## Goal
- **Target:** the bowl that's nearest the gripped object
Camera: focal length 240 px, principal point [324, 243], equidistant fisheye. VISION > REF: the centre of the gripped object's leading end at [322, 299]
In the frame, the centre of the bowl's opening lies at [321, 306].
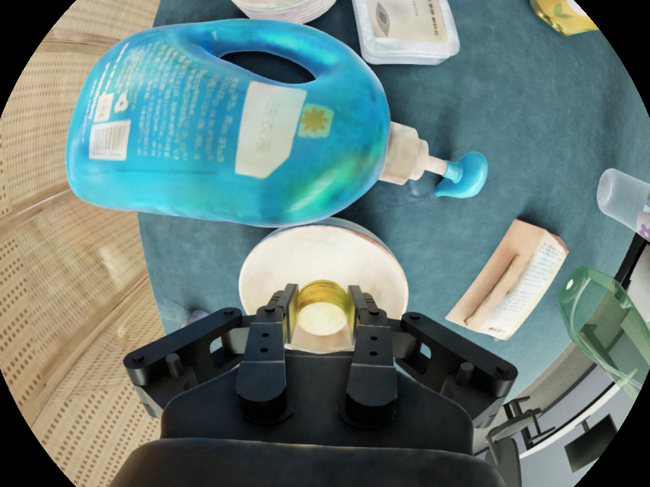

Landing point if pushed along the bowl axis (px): [322, 297]
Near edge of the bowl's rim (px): [331, 229]

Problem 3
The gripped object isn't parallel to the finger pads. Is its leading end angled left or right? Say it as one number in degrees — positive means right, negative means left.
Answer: 0
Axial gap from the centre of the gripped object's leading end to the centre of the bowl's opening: 1.4 mm

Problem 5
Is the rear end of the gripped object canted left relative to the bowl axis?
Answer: No

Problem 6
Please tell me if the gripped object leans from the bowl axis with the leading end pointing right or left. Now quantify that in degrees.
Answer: 4 deg left
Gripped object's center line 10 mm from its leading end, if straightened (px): [321, 309]
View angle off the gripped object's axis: 41 deg
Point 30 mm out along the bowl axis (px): [316, 340]

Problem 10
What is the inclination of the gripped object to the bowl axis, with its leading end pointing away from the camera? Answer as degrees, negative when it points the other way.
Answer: 0
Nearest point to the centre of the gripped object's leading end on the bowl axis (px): [321, 307]
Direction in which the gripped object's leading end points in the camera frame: [0.01, -0.46, 0.89]

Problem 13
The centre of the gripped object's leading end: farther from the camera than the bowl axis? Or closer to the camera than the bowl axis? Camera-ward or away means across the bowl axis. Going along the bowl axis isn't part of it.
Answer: Closer

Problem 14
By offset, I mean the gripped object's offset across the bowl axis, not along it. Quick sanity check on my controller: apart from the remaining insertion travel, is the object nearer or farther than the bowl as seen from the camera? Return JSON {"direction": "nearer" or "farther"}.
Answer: {"direction": "nearer"}
